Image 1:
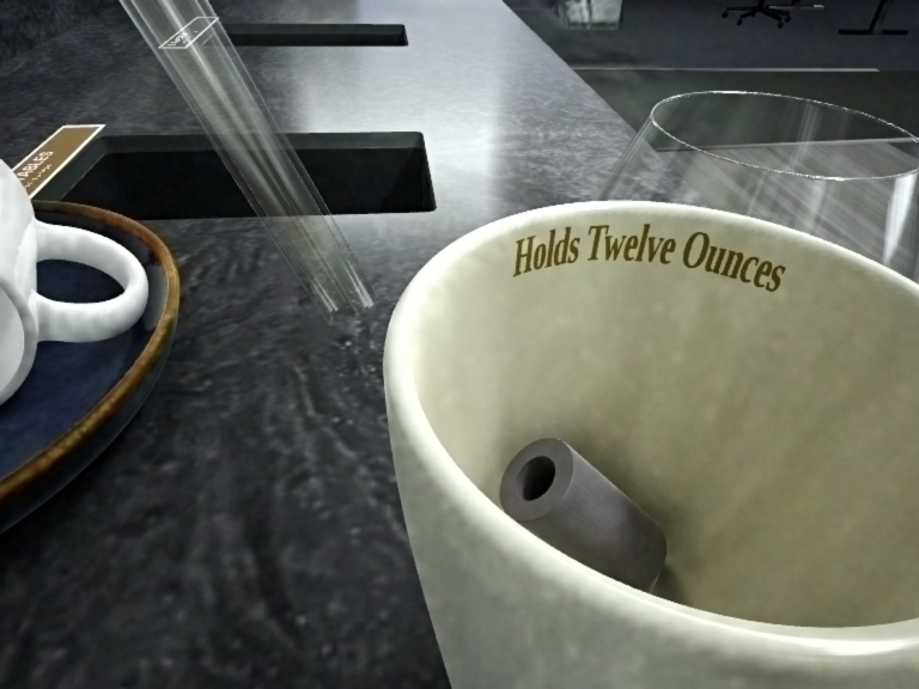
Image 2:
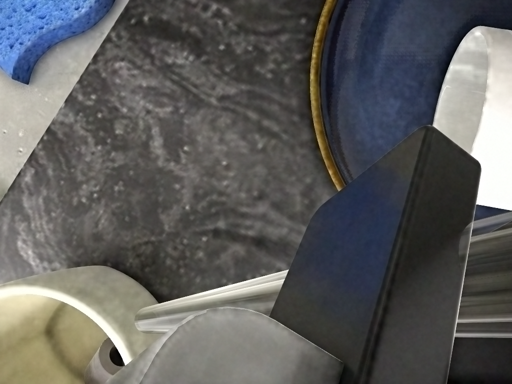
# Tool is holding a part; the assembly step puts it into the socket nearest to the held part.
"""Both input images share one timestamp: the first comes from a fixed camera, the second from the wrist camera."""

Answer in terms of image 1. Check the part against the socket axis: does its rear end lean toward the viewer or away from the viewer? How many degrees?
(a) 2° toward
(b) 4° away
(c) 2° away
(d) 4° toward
d
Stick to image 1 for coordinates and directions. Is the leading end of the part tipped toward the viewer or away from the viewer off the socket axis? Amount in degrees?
4° away
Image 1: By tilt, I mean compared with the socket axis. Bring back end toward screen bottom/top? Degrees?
Toward screen bottom, 18°
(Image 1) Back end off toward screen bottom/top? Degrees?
Toward screen top, 18°
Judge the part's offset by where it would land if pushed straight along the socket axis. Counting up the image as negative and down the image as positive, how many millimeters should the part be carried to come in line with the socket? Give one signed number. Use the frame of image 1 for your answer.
+3.5 mm
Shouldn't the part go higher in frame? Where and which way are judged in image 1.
No
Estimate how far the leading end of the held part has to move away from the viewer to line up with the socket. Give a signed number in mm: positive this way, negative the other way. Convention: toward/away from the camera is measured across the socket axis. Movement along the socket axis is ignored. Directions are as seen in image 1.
+2.5
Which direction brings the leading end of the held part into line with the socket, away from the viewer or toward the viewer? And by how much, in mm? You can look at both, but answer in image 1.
2.5 mm away
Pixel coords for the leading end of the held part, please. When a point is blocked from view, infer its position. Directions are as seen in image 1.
(352, 309)
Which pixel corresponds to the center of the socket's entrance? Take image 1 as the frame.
(534, 477)
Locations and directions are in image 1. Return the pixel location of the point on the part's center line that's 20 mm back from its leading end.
(291, 208)
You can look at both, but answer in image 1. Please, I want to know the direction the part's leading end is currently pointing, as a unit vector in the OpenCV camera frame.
[0.41, 0.78, 0.47]
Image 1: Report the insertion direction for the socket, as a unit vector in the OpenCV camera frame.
[0.66, 0.58, 0.47]
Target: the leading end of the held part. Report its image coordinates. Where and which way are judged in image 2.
(147, 320)
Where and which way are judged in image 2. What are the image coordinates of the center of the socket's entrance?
(121, 354)
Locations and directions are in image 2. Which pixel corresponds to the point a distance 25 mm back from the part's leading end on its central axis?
(158, 318)
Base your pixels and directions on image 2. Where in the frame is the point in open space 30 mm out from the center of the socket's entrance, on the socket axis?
(136, 335)
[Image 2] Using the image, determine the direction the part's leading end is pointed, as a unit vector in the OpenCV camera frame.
[-0.33, 0.23, 0.92]
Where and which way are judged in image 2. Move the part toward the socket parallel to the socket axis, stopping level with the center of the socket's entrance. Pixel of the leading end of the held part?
(115, 361)
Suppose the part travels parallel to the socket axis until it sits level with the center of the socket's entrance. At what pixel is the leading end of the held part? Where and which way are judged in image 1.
(550, 470)
